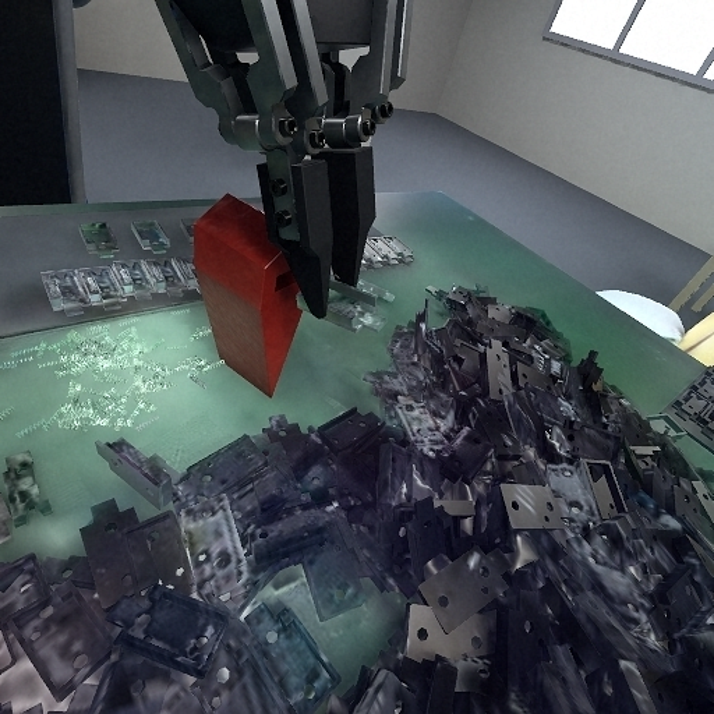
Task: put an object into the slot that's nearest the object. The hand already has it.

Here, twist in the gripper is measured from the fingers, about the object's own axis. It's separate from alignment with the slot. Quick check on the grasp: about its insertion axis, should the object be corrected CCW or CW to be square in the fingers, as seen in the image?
CW
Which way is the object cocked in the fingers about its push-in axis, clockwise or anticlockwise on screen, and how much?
anticlockwise, 7°
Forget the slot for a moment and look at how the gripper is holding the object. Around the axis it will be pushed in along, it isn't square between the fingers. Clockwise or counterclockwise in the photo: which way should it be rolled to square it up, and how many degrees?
clockwise, 7 degrees
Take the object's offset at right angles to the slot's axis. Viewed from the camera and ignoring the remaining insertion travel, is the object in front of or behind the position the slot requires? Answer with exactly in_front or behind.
behind
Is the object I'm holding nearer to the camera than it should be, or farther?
It's farther than it should be.
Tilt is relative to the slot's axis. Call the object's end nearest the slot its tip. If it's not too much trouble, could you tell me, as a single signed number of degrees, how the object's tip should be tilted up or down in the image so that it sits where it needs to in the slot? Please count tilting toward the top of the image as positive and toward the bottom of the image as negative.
+8°
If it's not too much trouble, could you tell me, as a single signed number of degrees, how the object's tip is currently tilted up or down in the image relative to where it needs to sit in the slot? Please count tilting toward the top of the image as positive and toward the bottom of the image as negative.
-8°
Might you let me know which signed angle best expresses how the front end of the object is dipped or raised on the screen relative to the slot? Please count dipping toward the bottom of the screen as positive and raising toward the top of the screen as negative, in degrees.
+8°
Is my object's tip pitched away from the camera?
Yes.
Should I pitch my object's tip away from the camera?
No.
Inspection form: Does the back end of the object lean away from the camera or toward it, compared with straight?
The back end leans 6° toward the camera.
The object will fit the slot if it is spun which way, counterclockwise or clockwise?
clockwise
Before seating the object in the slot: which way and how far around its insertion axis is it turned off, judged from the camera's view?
counterclockwise 10°
